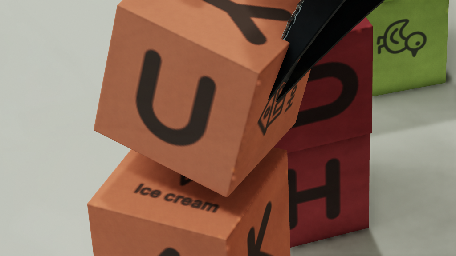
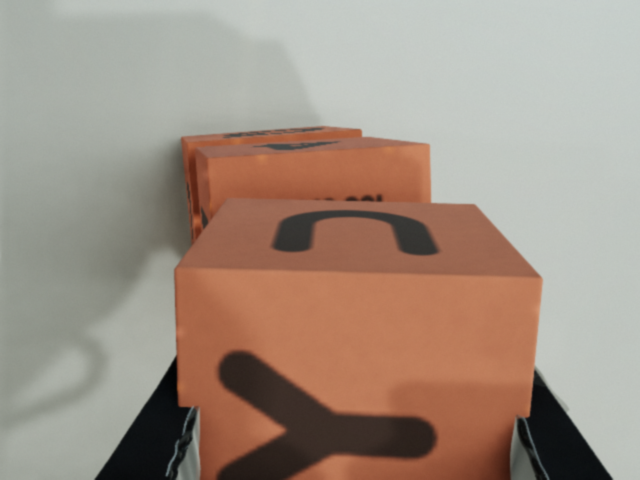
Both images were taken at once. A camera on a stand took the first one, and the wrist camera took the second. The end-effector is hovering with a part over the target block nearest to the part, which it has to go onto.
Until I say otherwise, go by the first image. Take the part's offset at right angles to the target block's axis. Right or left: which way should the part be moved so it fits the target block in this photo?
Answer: left
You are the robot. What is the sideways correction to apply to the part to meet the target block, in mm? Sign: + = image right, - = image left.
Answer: -4 mm
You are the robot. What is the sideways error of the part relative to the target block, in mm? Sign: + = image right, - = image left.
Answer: +4 mm
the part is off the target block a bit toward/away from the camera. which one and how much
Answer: away, 8 mm
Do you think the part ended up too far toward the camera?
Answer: No
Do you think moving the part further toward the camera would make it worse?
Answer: No
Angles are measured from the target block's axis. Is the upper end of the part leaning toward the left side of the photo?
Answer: No
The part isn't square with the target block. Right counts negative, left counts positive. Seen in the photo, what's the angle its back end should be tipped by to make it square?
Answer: 13.7°
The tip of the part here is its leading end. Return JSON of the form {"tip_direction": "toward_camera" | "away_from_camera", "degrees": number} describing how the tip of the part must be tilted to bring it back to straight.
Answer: {"tip_direction": "toward_camera", "degrees": 3.0}
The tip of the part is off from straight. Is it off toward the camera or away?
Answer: away
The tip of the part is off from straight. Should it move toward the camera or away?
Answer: toward
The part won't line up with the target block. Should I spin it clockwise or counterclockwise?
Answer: Spin it 3.7° counterclockwise.
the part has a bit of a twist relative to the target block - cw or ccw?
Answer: cw
